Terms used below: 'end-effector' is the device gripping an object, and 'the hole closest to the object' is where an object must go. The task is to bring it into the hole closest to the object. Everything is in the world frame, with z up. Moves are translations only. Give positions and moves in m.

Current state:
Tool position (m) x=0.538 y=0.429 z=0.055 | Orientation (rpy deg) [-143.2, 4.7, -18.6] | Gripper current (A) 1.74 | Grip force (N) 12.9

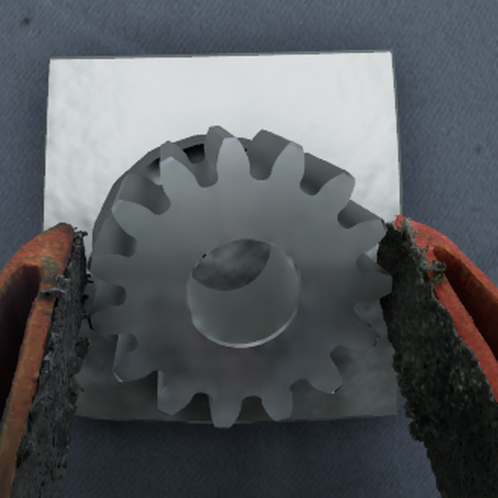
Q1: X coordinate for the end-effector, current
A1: 0.538 m
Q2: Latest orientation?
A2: [-143.2, 4.7, -18.6]
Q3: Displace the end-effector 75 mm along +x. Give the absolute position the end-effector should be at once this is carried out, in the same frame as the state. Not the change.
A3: x=0.613 y=0.429 z=0.055
